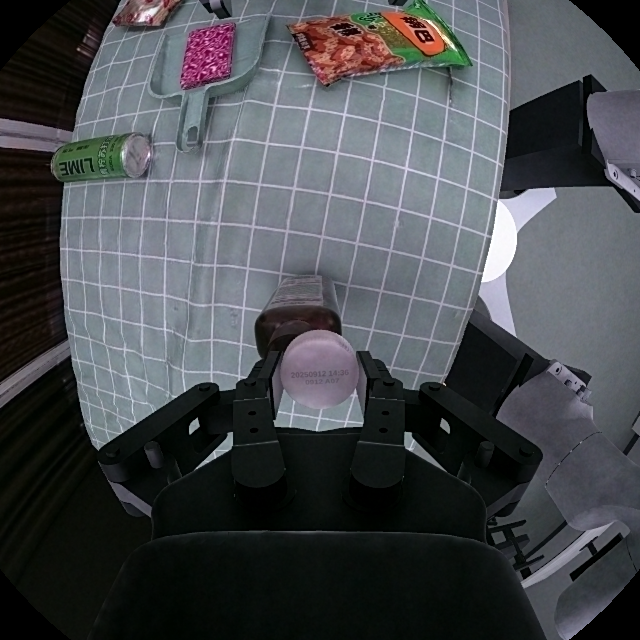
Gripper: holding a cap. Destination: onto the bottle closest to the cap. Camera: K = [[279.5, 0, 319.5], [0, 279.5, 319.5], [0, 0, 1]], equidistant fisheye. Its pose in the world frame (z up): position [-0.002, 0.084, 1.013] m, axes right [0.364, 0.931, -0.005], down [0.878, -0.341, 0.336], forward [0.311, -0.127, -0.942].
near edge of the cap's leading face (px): (324, 329)
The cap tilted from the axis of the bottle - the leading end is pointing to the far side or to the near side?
far side
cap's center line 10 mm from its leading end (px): (319, 372)
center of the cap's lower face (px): (319, 365)
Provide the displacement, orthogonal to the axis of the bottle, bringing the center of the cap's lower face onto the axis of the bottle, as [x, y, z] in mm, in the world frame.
[-4.4, -15.2, 0.0]
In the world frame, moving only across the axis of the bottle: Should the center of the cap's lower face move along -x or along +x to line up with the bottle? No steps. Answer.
-x
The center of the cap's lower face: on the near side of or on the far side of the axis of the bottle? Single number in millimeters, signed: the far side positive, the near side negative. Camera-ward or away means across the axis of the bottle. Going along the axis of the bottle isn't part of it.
-3.2
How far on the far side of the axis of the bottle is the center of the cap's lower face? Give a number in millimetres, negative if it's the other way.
-3.2
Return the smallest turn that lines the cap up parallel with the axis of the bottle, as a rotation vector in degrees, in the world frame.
[2, 5, 0]
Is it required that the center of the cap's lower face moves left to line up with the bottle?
yes
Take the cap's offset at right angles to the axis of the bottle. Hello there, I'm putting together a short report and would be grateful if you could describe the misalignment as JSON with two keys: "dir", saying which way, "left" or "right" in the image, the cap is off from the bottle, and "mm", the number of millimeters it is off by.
{"dir": "right", "mm": 15.5}
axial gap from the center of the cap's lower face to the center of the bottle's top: 7.4 mm
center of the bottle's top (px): (293, 360)
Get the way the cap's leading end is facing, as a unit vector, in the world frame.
[0.09, -0.04, -0.99]
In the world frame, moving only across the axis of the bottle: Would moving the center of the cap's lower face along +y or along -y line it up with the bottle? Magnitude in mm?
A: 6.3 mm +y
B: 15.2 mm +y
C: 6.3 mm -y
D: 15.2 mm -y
D
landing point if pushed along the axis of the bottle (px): (319, 358)
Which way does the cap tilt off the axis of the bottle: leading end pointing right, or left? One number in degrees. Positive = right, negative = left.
+0.5
